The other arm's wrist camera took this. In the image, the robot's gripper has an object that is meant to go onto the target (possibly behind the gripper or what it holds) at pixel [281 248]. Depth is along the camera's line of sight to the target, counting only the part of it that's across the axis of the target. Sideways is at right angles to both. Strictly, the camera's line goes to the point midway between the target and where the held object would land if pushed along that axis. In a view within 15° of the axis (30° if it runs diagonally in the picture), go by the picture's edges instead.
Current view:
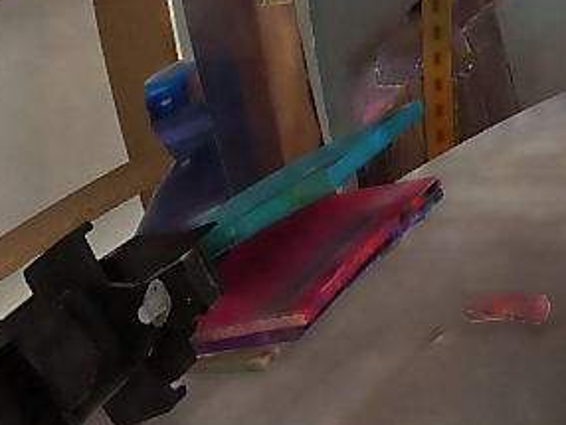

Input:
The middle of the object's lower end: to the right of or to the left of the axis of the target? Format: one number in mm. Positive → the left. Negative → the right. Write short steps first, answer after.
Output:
Bottom at (275, 203), target at (281, 248)
Gap along the axis ≈ 33.0 mm
Pushed straight on, it lands at (287, 250)
Its miss has a component of 5.8 px to the right
Scale that way ≈ 1.5 px/mm
Offset = 5.8 / 1.5 = 3.9 mm
Final answer: -3.9
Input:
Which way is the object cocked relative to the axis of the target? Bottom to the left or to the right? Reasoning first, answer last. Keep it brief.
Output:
Bottom at (275, 203)
10 mm back along its center line: (268, 190)
If it were straight, that would be at (271, 189)
The difference has a component of 3.1 px to the left
At about 1.56 px/mm, that's 3.1 / 1.56 = 2.0 mm
Its upper end leans asin(2.0 / 10) = 12° that way, so its bottom points to the right
Final answer: right
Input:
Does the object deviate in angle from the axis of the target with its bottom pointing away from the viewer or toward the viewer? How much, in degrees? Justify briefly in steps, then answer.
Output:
If it were straight, the object would be seen about 76° from end-on
It's seen about 85° from end-on
Its upper end leans 85 - 76 = 9° away from the viewer, so its bottom points toward the viewer
Final answer: toward, 9 deg
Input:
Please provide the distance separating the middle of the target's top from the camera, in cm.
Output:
60.2 cm
